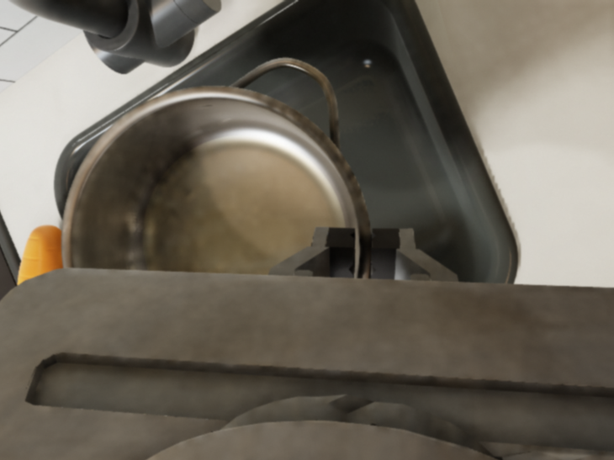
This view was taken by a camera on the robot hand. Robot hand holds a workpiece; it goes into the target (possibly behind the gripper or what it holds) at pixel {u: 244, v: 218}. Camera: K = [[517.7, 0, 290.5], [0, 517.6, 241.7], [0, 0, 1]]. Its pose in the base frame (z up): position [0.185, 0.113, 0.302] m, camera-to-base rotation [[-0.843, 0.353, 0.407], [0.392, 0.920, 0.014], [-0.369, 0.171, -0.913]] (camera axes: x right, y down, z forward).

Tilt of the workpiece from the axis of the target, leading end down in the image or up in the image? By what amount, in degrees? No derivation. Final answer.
down, 1.9 degrees
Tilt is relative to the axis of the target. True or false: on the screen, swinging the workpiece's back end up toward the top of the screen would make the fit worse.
True
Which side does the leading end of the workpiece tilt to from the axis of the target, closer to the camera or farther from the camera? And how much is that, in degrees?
farther, 14.2 degrees
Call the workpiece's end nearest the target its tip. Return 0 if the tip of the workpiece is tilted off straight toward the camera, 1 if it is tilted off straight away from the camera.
1
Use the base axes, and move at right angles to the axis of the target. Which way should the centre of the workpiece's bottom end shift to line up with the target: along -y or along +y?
-y
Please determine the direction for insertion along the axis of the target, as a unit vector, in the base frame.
[0.00, 0.00, -1.00]
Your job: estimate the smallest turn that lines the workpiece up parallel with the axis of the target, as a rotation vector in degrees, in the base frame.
[-1, 14, 0]
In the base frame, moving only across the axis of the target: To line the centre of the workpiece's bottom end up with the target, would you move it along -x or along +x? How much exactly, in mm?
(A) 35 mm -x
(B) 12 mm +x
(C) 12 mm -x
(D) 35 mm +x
B
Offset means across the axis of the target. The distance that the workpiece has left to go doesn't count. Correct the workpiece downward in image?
No
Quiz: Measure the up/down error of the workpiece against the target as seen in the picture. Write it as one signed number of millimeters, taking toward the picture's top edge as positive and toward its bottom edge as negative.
-10 mm
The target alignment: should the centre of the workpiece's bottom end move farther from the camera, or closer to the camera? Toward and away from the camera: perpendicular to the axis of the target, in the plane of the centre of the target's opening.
farther
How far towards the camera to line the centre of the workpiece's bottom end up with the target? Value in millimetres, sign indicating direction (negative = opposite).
-13
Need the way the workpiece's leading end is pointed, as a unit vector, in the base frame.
[0.25, 0.01, -0.97]
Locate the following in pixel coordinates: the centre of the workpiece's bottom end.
(242, 240)
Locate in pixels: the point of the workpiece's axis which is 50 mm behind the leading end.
(210, 249)
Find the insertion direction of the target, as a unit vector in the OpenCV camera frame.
[0.37, -0.17, 0.91]
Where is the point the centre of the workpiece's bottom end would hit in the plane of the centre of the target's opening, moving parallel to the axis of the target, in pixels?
(271, 230)
